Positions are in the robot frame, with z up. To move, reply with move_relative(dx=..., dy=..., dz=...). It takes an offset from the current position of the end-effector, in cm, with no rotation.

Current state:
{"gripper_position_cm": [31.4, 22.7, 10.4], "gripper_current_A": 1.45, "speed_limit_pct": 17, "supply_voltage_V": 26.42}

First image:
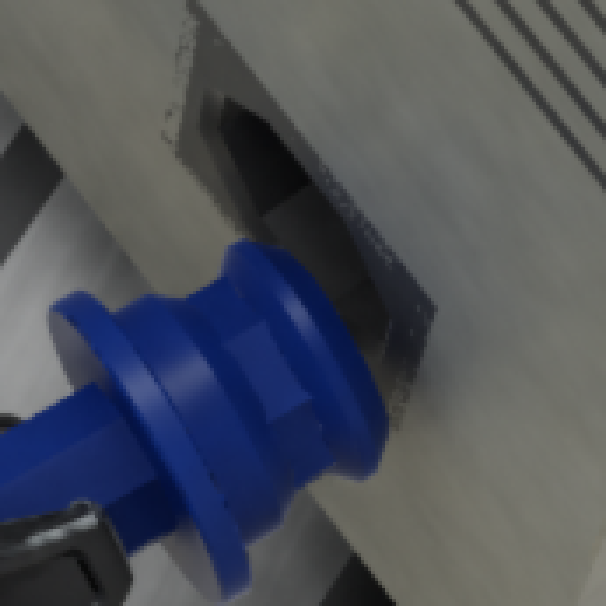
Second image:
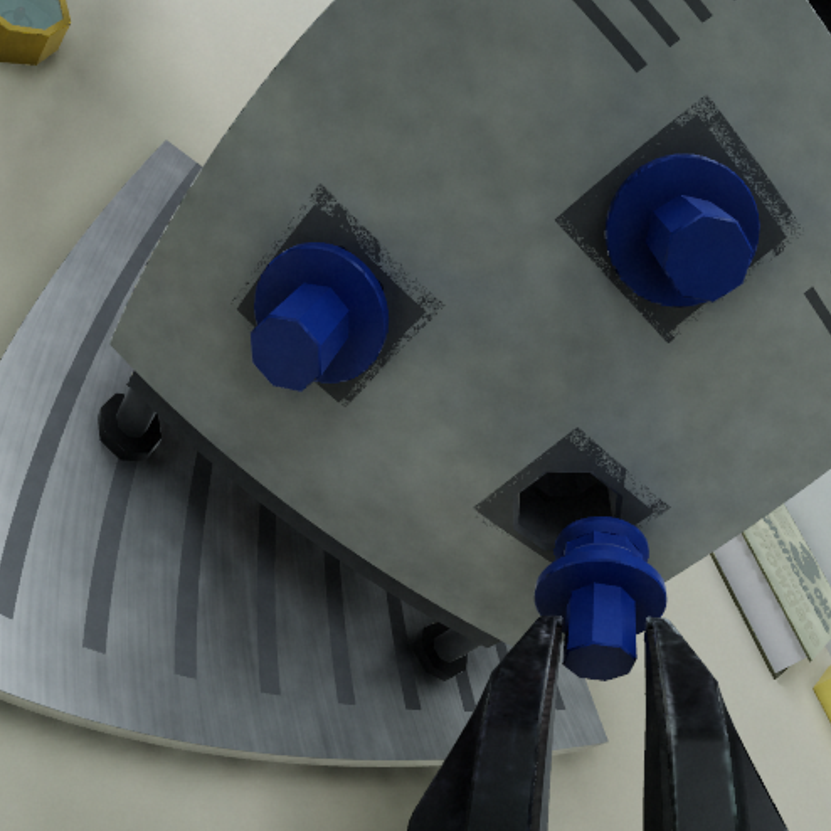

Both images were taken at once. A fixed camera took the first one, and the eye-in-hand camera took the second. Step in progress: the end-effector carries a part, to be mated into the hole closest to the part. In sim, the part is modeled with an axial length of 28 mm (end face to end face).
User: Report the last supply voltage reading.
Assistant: 26.42 V
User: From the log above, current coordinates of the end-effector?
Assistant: [31.4, 22.7, 10.4]
